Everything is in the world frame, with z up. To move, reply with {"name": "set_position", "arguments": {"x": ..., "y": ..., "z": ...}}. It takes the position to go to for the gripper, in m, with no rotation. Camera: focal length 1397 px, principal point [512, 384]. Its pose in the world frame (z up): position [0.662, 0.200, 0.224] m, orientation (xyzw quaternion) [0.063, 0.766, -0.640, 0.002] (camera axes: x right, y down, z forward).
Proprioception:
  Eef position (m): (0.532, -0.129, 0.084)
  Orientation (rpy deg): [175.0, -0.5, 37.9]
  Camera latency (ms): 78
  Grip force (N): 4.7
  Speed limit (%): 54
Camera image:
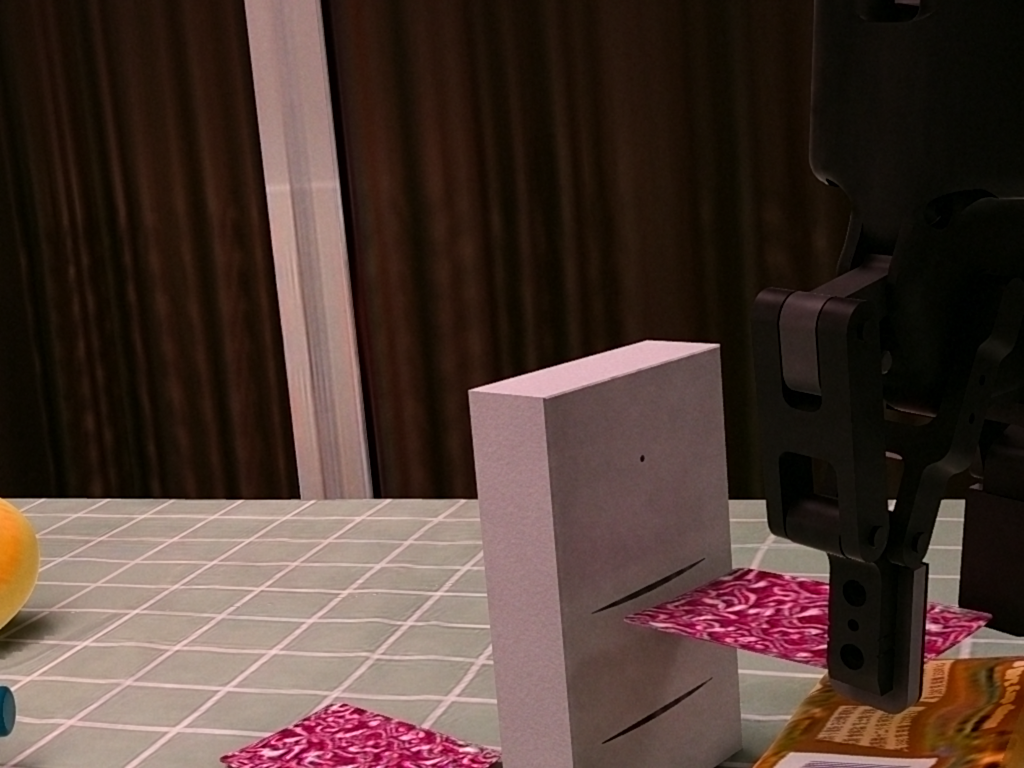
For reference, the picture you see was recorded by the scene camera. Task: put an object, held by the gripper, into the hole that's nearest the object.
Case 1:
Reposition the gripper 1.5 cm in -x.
{"name": "set_position", "arguments": {"x": 0.517, "y": -0.129, "z": 0.084}}
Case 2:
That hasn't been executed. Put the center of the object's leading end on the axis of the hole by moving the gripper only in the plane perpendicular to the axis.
{"name": "set_position", "arguments": {"x": 0.532, "y": -0.129, "z": 0.084}}
